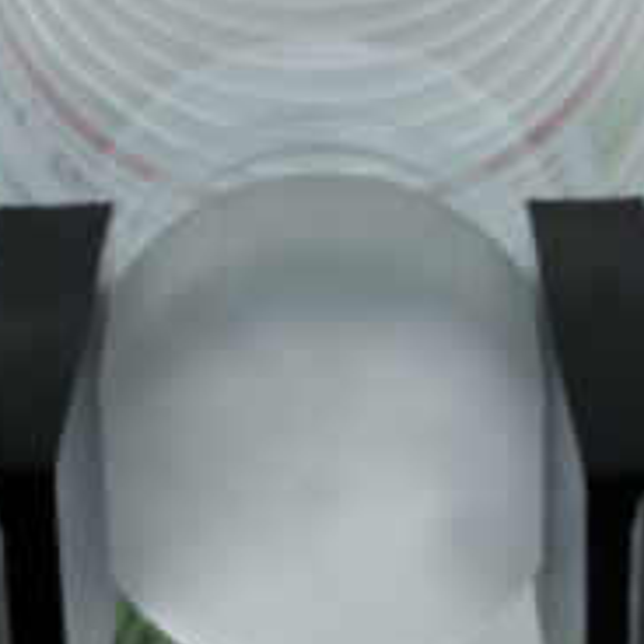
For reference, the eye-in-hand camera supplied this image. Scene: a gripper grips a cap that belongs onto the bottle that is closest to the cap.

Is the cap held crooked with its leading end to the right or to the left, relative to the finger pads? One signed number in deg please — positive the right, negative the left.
1

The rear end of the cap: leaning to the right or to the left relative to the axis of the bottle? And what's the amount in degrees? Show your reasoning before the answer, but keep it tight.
Leading end at [324, 389]
10 mm back along its center line: [322, 472]
If it were straight, that would be at [326, 478]
The difference has a component of 3.3 px to the left
At about 18.14 px/mm, that's 3.3 / 18.14 = 0.2 mm
Its rear end leans asin(0.2 / 10) = 1° that way, so its leading end points to the right
Answer: 1° left

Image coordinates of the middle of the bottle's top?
[322, 333]

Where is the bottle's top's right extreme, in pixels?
[556, 327]

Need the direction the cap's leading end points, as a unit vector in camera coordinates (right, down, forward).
[0.00, -0.37, 0.93]

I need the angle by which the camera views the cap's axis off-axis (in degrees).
27

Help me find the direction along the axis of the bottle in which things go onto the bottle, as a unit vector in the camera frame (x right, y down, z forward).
[-0.02, -0.41, 0.91]

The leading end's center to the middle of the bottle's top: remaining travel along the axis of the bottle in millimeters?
6.6 mm

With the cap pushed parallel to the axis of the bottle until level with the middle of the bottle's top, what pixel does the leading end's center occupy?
[322, 337]
